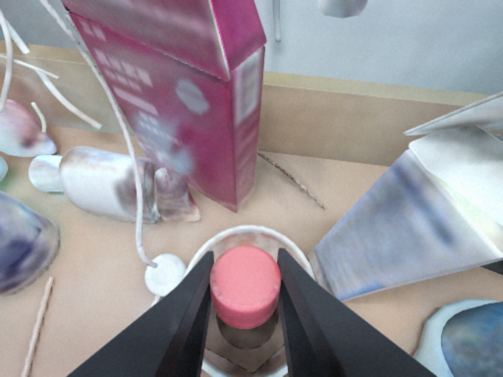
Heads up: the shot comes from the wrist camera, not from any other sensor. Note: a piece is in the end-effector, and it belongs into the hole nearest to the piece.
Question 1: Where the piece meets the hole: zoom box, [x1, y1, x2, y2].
[150, 207, 320, 377]
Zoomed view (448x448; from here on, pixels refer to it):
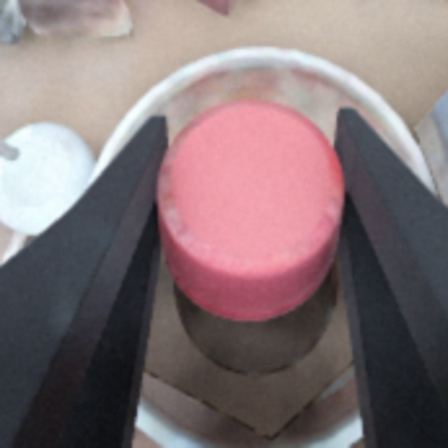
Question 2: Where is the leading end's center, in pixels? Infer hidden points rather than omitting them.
(249,224)
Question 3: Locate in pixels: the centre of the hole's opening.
(256,275)
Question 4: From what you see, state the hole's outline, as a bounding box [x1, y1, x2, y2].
[173, 188, 337, 375]
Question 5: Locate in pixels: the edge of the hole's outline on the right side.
(338,275)
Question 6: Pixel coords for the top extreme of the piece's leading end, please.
(250,146)
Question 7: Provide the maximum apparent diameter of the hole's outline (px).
187
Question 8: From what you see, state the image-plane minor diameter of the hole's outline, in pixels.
164
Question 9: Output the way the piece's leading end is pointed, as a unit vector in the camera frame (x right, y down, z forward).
[-0.04, 0.76, 0.65]
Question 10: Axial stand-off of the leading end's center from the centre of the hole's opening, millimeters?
Unclear from nearly end-on: roughly 17 to 33 mm. A look from the side would help.
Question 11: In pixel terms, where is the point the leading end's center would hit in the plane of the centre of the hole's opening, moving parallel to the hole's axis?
(248,241)
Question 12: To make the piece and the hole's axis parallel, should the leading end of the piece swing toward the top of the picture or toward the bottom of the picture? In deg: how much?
17° up
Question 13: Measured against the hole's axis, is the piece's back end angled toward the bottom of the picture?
No
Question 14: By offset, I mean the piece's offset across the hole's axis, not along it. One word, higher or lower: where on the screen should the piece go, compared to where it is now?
lower
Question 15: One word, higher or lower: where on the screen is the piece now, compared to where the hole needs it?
higher
